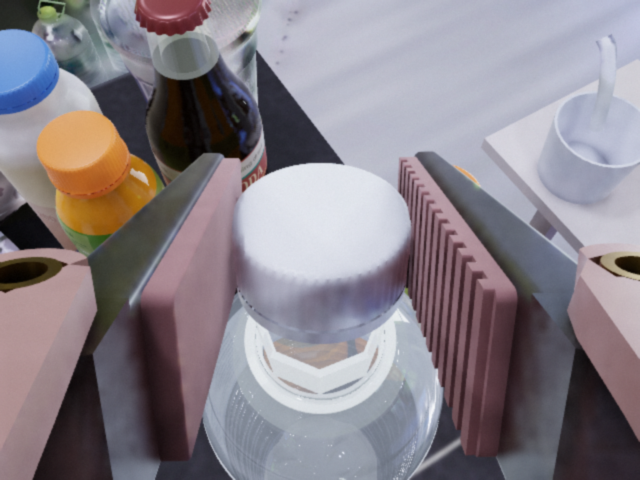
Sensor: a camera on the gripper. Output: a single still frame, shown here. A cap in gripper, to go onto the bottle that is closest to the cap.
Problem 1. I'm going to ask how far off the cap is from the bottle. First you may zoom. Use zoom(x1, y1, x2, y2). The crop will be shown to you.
zoom(200, 210, 460, 470)
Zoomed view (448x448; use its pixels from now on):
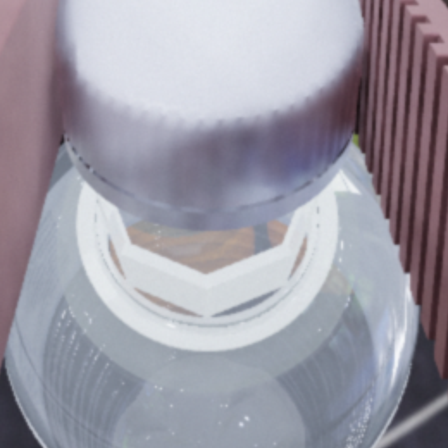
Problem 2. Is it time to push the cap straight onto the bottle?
No. Tilt the cap's rear end 18° toward the camera, pivoting on its lower end. Shift the cap 0.42 cm toward the camera. Then slide it straight on.
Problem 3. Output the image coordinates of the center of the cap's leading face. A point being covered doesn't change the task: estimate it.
(208, 114)
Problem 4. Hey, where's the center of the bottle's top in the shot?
(206, 173)
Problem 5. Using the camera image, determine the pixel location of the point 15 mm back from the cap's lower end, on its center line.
(208, 4)
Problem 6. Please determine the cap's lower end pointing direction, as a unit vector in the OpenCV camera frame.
[0.00, 0.73, 0.68]
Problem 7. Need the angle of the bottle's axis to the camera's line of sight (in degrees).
22°
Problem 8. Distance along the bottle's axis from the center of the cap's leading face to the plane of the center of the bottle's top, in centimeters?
0.60 cm
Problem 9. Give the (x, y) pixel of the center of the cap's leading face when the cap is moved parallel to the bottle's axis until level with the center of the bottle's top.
(208, 137)
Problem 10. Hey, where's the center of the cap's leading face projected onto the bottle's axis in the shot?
(206, 151)
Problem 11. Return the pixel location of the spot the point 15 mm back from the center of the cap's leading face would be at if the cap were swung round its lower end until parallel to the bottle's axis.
(207, 43)
